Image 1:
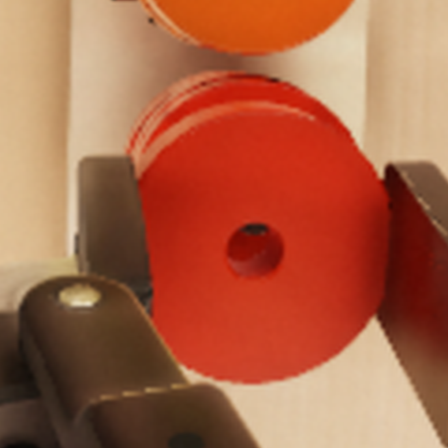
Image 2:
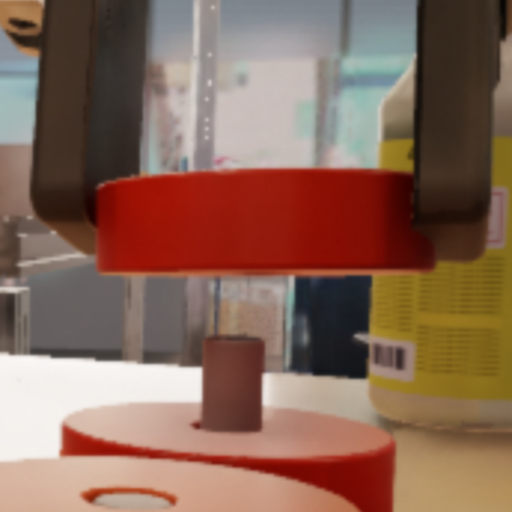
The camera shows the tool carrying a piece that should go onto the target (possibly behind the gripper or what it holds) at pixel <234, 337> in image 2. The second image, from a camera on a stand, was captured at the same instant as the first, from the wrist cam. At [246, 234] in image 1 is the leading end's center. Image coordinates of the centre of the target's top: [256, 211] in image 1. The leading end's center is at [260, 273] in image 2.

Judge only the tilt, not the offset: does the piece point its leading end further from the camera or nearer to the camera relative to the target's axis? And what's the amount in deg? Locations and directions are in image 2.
Nearer, 3.6 degrees
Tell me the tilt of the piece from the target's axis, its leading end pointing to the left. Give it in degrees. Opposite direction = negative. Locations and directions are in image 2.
-2.0
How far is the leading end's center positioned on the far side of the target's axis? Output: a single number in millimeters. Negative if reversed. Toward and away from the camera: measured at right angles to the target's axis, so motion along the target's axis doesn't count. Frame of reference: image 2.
2
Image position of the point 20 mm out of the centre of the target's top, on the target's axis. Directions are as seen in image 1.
[278, 233]
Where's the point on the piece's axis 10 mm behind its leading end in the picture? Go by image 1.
[260, 250]
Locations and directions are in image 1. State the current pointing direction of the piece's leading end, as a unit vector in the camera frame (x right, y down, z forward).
[-0.10, -0.11, 0.99]
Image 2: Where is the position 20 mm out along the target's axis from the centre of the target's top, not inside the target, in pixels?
[240, 160]
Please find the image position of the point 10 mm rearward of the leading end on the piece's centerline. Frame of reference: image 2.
[260, 186]
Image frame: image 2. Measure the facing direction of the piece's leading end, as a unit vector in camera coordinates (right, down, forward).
[0.00, 1.00, 0.00]
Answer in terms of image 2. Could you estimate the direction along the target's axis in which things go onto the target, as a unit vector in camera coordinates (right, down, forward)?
[-0.02, 1.00, 0.07]
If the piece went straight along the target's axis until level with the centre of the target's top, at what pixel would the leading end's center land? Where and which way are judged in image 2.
[257, 336]
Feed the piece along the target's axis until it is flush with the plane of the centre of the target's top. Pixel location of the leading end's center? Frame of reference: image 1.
[240, 226]
